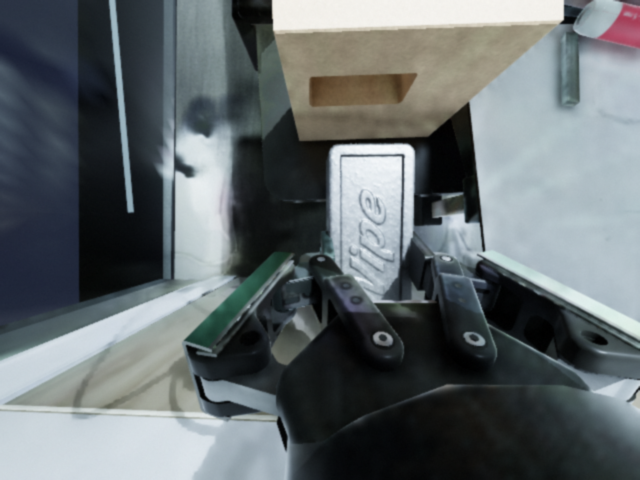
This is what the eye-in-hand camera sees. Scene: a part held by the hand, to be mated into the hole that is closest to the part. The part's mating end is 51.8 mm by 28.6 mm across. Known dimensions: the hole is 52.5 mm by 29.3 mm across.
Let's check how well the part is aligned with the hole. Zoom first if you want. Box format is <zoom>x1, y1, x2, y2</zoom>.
<zoom>230, 0, 520, 290</zoom>
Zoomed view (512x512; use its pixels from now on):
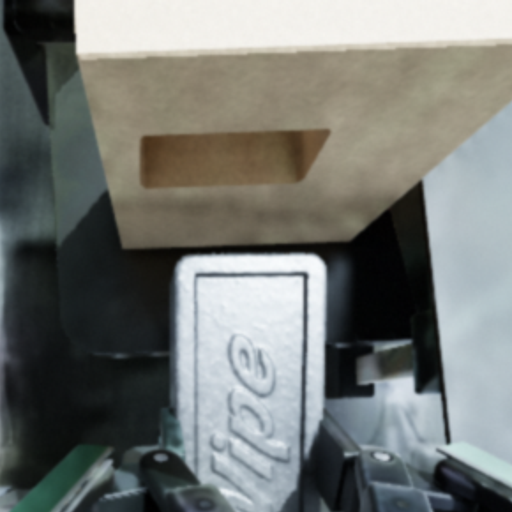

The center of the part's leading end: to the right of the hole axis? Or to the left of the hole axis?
Right

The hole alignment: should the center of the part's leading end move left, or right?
Left

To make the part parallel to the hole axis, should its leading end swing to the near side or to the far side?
Far side

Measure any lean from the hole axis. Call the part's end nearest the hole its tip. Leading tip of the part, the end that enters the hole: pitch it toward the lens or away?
Away

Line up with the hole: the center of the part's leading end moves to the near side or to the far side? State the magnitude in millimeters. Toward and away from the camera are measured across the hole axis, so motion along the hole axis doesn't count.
Near side, 28.4 mm
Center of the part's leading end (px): (242, 261)
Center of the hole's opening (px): (227, 162)
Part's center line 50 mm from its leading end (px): (241, 401)
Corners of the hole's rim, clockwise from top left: (136, 135), (335, 128), (300, 183), (140, 188)
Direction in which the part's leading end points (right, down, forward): [-0.01, -1.00, -0.07]
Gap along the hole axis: 20.7 mm
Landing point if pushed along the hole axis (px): (241, 202)
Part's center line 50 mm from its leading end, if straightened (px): (246, 401)
